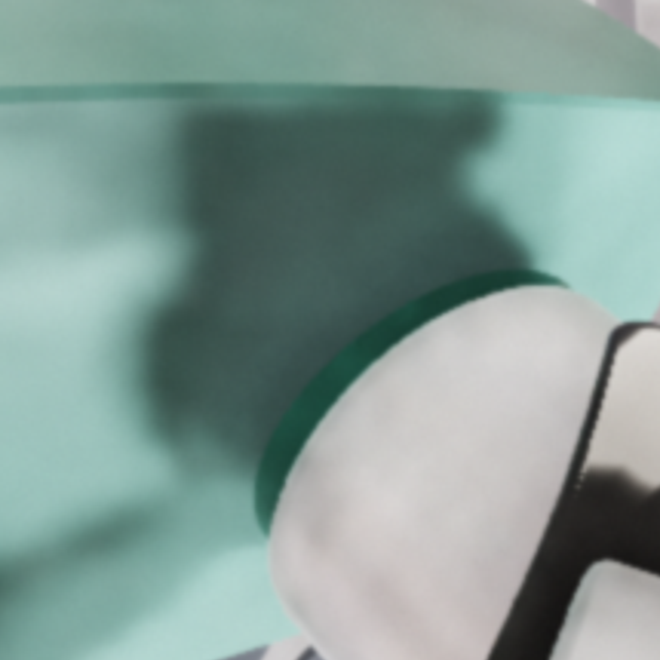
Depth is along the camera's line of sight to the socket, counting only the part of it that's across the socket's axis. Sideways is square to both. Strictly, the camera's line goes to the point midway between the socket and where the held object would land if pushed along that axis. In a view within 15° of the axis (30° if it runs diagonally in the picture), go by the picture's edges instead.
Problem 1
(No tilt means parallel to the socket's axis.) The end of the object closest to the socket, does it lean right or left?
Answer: It leans left.
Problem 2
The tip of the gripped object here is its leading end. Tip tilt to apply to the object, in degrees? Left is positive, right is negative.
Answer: -6°
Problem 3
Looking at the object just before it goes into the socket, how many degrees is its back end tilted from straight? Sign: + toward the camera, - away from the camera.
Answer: +3°
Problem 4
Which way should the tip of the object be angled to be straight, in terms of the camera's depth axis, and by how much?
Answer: Toward the camera, 3°
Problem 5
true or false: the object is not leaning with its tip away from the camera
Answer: false
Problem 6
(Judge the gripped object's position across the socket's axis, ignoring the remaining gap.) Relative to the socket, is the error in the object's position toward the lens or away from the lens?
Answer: Toward the lens
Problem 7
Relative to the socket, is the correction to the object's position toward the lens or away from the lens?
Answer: Away from the lens
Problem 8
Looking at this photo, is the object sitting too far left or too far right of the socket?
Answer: It's sitting too far left.
